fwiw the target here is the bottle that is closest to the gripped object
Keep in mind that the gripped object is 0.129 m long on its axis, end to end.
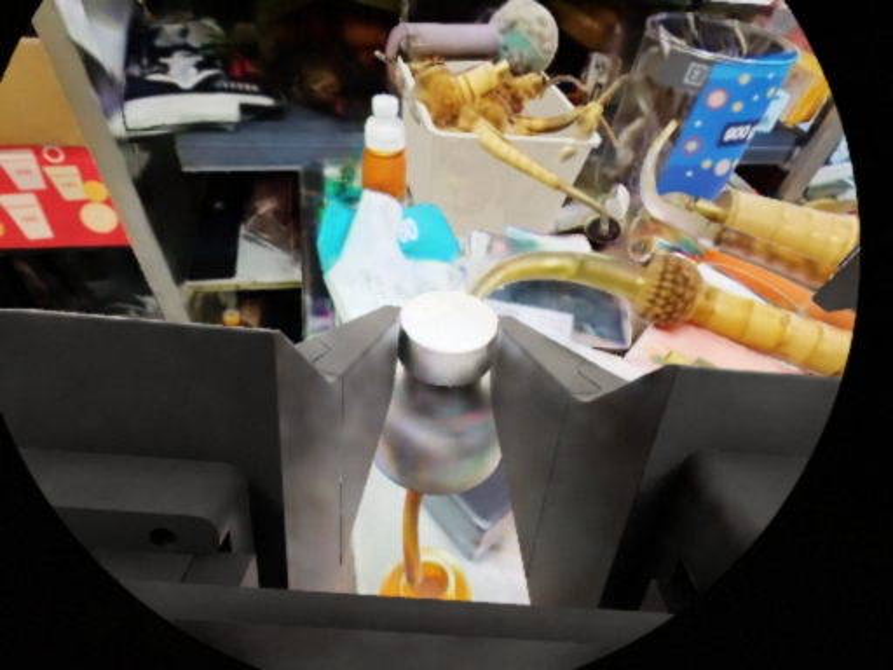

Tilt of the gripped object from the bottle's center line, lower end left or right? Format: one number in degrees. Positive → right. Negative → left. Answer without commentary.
1
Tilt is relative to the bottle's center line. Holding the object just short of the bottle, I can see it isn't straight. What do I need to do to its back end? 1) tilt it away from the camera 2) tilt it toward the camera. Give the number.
2
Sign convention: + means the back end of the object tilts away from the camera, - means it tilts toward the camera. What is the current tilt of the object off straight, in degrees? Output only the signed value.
+7
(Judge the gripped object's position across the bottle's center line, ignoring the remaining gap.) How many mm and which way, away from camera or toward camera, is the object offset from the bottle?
2 mm toward the camera.
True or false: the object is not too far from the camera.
True
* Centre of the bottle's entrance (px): [429, 579]
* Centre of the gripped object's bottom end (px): [413, 579]
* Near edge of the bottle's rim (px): [426, 599]
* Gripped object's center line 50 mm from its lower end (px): [421, 508]
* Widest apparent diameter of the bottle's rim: 39 px
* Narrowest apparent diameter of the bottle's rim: 36 px
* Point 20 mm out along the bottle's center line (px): [433, 562]
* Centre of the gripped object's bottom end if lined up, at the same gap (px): [430, 575]
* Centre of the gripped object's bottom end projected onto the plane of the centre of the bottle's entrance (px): [413, 583]
